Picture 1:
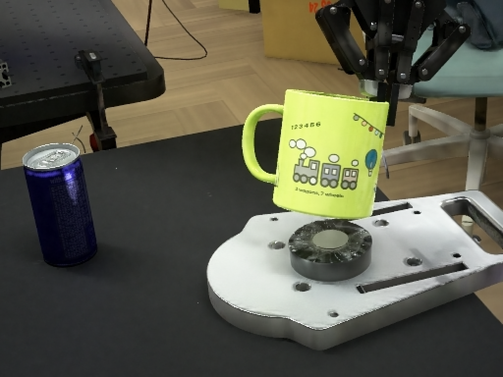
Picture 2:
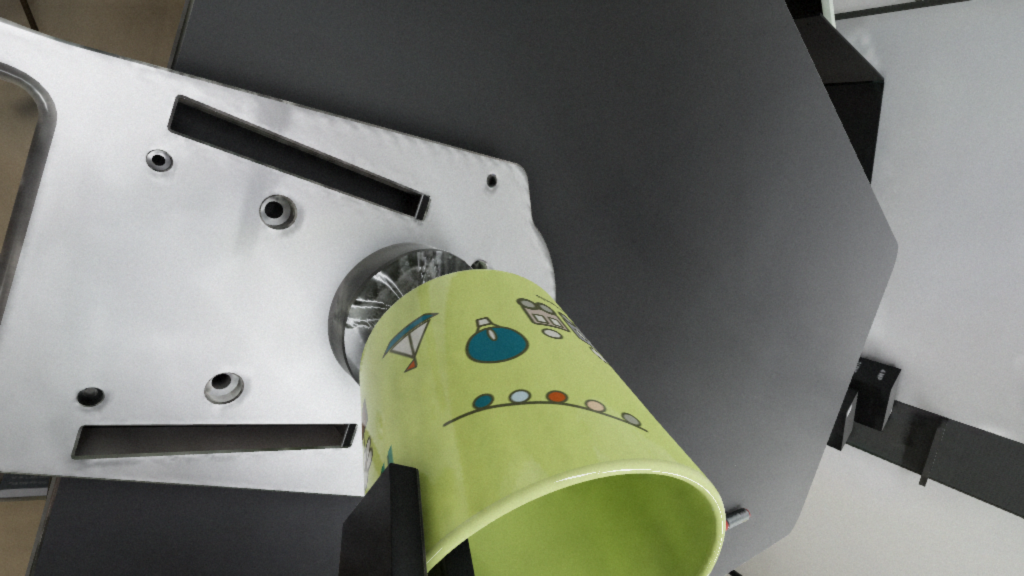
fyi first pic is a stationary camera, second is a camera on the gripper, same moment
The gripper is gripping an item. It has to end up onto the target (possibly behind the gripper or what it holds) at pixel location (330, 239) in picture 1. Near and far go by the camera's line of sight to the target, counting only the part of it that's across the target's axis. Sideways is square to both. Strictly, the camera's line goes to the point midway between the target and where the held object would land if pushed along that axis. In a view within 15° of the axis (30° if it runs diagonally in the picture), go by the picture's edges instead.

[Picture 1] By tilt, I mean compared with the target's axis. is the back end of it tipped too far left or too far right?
right
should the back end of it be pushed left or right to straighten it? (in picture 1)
left
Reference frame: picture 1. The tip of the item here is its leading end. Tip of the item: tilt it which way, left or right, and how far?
10° to the right
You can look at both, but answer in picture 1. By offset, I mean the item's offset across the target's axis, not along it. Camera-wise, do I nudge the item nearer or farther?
nearer
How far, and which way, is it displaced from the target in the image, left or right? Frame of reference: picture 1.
5.6 mm left
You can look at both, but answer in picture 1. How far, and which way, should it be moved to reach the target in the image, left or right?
5.6 mm right
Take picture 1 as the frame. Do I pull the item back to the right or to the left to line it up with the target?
right
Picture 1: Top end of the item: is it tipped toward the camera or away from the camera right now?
away
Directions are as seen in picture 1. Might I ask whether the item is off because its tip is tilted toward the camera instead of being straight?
Yes
